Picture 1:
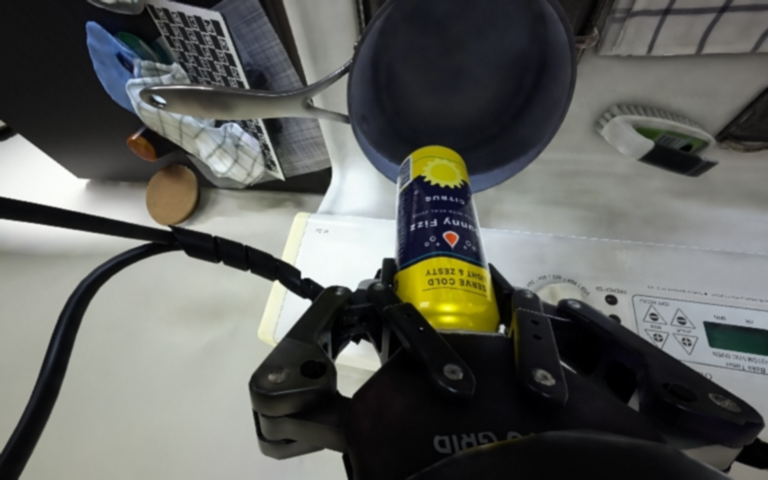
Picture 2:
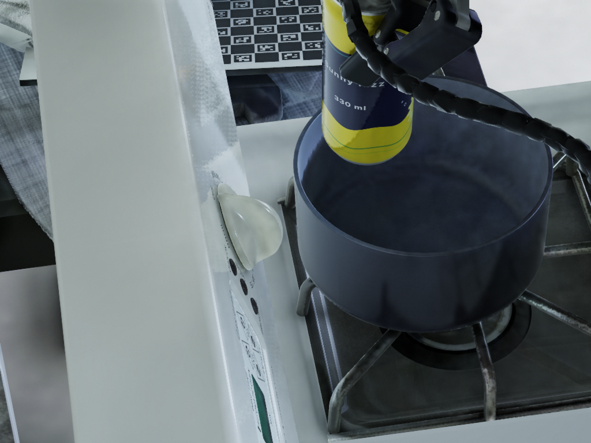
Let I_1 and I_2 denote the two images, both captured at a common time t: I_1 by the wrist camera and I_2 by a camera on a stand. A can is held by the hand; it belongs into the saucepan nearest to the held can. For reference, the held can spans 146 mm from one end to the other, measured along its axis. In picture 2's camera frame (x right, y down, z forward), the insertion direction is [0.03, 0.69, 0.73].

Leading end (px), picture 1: (430, 170)
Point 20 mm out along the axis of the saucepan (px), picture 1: (446, 132)
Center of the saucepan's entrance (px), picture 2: (422, 161)
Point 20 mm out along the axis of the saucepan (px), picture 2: (423, 138)
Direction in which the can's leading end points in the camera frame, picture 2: [0.01, 0.58, 0.81]
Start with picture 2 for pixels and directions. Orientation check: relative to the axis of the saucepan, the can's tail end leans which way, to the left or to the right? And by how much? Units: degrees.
1° right
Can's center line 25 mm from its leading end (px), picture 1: (432, 190)
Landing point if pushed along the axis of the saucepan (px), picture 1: (432, 156)
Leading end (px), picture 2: (366, 135)
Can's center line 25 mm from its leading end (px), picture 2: (367, 110)
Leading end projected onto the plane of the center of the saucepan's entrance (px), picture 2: (366, 158)
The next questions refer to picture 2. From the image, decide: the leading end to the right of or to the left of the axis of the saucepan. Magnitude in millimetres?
35.9 mm left
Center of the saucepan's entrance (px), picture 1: (447, 118)
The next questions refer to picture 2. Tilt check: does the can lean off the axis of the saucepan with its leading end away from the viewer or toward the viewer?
Away
